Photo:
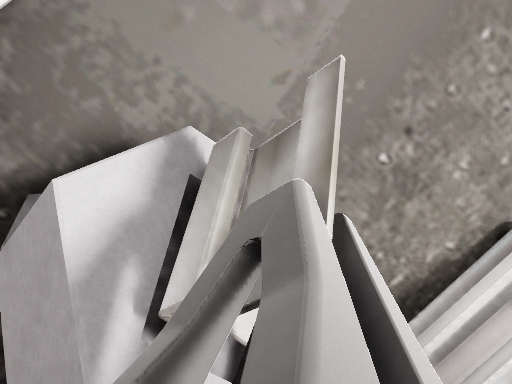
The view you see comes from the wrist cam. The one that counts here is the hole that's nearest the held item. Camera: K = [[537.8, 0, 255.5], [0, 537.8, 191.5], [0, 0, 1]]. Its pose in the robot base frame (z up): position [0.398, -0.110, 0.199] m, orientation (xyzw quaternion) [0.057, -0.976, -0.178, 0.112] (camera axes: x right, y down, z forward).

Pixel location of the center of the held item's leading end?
(252, 267)

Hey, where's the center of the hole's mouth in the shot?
(241, 285)

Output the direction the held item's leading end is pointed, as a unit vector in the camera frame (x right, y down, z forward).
[-0.70, 0.41, 0.58]

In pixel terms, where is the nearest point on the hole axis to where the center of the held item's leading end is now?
(255, 275)

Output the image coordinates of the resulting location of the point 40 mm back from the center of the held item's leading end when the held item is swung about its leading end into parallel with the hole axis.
(357, 189)

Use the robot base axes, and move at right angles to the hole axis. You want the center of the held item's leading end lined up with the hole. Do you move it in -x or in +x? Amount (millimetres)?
-x, 0.9 mm

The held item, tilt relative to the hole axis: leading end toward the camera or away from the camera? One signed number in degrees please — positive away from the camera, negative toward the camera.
-0.8

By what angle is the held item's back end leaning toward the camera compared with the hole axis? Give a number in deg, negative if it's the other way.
-0.8

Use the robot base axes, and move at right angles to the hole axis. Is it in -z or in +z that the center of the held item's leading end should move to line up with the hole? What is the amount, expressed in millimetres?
+z, 1.7 mm

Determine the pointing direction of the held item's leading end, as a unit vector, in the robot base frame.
[0.51, 0.68, -0.52]

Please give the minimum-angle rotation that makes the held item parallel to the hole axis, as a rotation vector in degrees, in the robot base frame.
[5, 1, 7]
